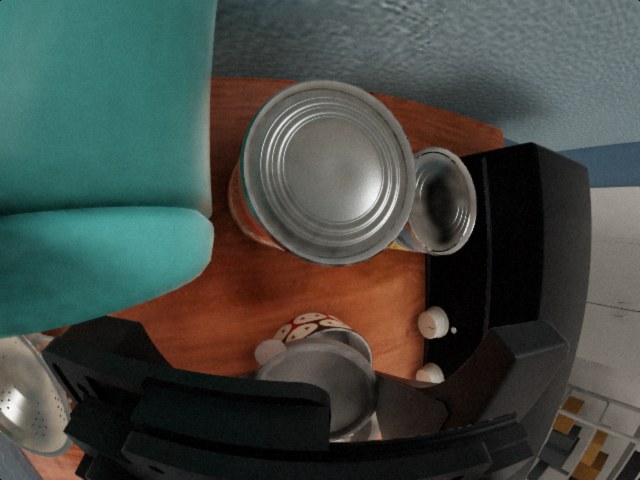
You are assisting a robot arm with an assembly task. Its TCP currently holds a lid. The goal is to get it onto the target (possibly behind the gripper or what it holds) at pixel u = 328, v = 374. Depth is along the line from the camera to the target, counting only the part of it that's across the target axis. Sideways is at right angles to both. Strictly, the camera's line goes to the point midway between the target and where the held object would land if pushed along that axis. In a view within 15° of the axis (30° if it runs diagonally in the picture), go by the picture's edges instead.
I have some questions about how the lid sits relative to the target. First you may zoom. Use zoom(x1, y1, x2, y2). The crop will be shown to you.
zoom(170, 240, 410, 480)
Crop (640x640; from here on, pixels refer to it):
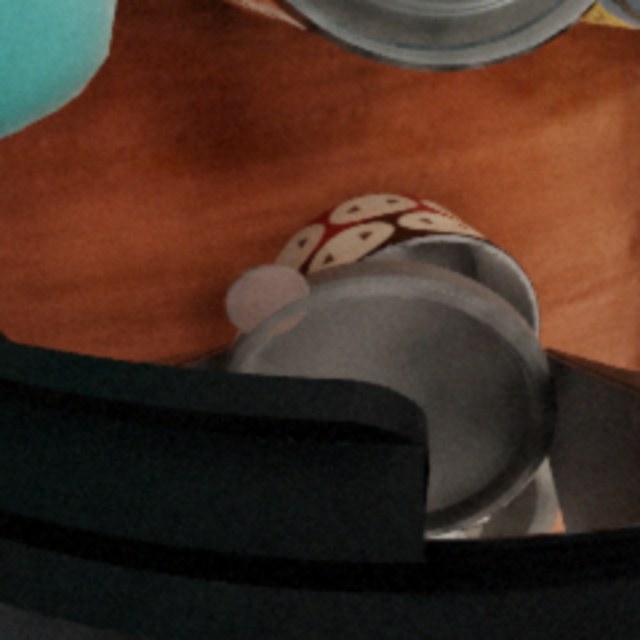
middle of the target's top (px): (423, 358)
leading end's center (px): (386, 402)
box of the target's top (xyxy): [287, 234, 541, 465]
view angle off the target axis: 38 degrees
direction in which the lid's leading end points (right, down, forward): [0.01, -0.05, 1.00]
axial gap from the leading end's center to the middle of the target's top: 15.6 mm
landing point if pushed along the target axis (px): (361, 366)
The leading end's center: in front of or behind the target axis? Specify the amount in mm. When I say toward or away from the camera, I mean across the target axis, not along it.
in front, 8.5 mm
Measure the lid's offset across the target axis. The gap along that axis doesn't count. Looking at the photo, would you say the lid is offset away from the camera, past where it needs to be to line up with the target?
No
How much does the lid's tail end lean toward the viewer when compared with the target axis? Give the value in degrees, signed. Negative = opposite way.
12
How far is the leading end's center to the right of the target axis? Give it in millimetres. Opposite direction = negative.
-12.2
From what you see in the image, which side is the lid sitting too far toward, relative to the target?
The left
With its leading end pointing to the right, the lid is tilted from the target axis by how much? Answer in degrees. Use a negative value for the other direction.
19
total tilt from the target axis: 22 degrees
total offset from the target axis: 14.8 mm
